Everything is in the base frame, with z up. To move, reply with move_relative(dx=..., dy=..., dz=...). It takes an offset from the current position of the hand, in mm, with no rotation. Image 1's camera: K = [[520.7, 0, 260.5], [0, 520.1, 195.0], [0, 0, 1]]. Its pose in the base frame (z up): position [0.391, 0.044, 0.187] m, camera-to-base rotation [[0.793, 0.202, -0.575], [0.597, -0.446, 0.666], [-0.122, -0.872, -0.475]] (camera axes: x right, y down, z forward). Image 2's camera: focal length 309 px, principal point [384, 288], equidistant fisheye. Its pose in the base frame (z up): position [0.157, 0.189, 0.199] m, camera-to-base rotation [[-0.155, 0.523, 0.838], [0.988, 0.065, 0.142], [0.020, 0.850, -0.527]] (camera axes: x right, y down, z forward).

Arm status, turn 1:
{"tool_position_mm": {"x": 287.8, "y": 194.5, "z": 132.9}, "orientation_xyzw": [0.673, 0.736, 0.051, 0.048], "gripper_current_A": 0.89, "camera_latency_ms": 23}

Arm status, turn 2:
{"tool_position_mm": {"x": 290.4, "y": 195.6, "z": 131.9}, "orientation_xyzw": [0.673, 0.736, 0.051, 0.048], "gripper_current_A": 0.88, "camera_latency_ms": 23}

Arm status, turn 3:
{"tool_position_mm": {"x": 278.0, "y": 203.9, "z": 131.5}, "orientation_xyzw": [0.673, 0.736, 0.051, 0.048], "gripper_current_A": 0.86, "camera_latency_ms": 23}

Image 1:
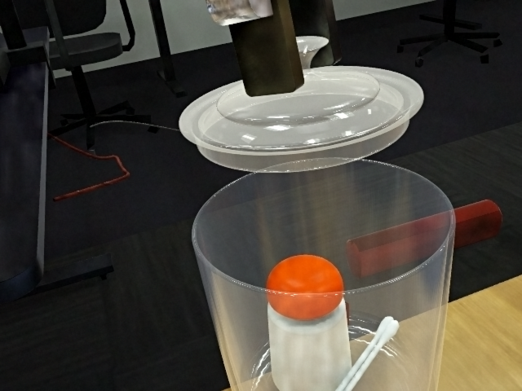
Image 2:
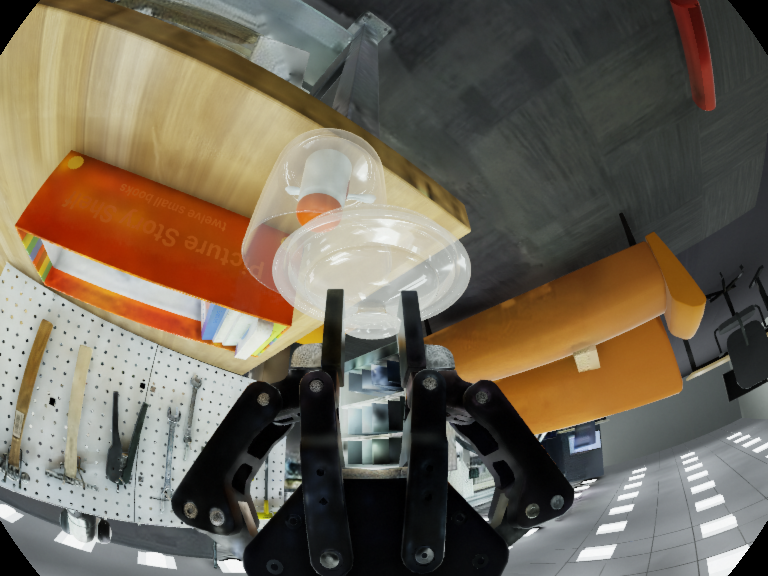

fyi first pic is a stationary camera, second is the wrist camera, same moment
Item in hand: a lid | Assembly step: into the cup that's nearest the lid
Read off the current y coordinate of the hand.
203.9 mm

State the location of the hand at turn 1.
{"x": 287.8, "y": 194.5, "z": 132.9}
